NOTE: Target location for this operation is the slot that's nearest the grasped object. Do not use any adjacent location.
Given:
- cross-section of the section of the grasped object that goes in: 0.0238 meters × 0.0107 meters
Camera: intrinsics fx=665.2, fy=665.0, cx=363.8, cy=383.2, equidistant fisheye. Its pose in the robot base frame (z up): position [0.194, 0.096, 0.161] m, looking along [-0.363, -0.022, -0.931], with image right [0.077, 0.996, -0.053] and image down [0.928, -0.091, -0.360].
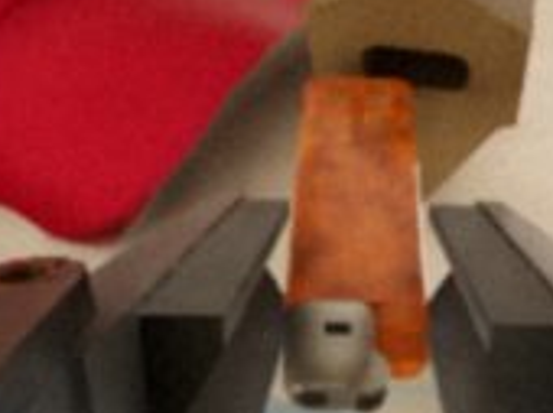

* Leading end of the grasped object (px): [358, 94]
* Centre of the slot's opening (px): [415, 68]
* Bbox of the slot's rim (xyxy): [361, 46, 469, 90]
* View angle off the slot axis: 43°
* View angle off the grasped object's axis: 36°
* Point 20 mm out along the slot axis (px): [398, 130]
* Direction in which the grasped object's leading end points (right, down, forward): [0.00, -0.88, 0.48]
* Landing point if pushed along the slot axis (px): [365, 71]

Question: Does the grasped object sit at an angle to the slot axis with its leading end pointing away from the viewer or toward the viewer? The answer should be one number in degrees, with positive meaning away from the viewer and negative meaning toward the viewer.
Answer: 11

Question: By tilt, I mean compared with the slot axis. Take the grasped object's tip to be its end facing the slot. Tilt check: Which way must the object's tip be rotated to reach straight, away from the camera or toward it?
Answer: The tip must be rotated 11° toward the camera.

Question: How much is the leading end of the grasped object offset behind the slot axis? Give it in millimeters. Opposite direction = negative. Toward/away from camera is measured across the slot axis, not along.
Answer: 5.4

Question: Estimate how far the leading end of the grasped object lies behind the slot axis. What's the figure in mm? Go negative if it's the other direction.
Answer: 5.4

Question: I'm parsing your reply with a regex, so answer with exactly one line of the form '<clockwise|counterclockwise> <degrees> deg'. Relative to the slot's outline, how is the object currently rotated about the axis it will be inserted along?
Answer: clockwise 5 deg

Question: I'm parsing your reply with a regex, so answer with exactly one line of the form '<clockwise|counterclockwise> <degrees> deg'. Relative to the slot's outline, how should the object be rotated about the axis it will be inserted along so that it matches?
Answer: counterclockwise 5 deg

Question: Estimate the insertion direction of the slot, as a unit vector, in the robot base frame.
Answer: [-0.96, 0.29, 0.00]

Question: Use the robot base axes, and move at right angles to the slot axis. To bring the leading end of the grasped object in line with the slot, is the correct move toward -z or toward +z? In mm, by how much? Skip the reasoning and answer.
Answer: 2.8 mm +z

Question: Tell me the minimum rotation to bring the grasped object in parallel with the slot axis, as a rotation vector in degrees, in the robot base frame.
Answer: [2, 7, -13]
